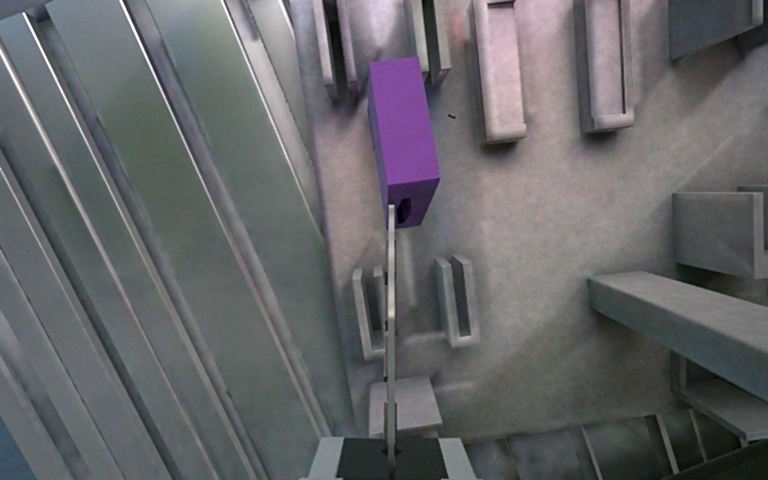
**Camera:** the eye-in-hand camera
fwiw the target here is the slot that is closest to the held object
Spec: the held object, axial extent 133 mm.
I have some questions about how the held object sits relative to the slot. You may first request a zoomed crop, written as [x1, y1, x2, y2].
[160, 10, 620, 470]
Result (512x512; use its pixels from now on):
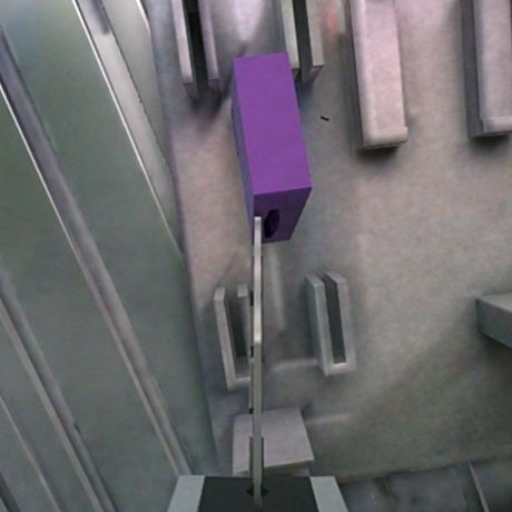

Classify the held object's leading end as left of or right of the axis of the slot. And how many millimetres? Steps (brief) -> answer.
Leading end at (256, 247), slot at (270, 225)
Gap along the axis ≈ 7.0 mm
Pushed straight in, it lands at (253, 223)
Its miss has a component of 17.1 px left
Scale that way ≈ 3.46 px/mm
Offset = 17.1 / 3.46 = 4.9 mm
=> left, 4.9 mm

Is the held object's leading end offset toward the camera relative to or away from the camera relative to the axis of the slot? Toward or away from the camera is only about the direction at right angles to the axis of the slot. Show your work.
Leading end at (256, 247), slot at (270, 225)
Gap along the axis ≈ 7.0 mm
Pushed straight in, it lands at (253, 223)
Its miss has a component of 5.0 px toward the camera
Scale that way ≈ 0.85 px/mm
Offset = 5.0 / 0.85 = 5.9 mm
=> toward

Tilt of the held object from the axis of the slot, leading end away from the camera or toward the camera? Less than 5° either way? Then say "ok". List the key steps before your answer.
If it were straight, the held object would be seen about 79° from end-on
It's seen about 62° from end-on
Its back end leans 79 - 62 = 17° toward the camera, so its leading end points away from the camera
=> away

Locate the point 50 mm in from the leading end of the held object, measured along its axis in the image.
(256, 440)

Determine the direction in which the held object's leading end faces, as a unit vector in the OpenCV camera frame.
[0.01, -0.89, 0.45]

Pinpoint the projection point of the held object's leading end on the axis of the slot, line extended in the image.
(274, 248)

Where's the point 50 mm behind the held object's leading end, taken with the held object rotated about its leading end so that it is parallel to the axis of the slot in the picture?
(284, 433)
